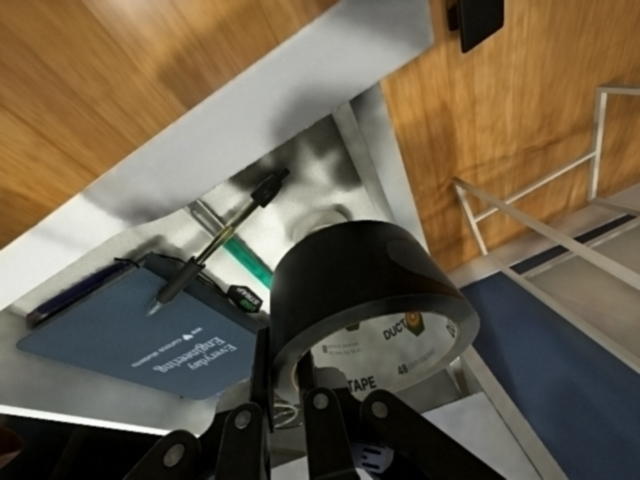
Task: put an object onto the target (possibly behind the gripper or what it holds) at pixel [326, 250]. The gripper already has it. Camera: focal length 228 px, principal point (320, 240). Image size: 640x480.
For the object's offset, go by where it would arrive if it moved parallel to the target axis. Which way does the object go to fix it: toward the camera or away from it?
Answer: Away from the camera, 3 mm.
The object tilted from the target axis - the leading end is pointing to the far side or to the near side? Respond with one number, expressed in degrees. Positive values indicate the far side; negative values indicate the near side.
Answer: 0
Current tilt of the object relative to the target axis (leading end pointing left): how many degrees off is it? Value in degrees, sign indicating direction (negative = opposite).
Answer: -1
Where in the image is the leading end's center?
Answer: (348, 283)
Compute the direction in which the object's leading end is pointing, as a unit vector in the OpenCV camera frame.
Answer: [-0.17, -0.62, 0.77]
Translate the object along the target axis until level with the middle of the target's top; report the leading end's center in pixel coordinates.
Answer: (334, 244)
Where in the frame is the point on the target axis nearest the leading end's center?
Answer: (339, 289)
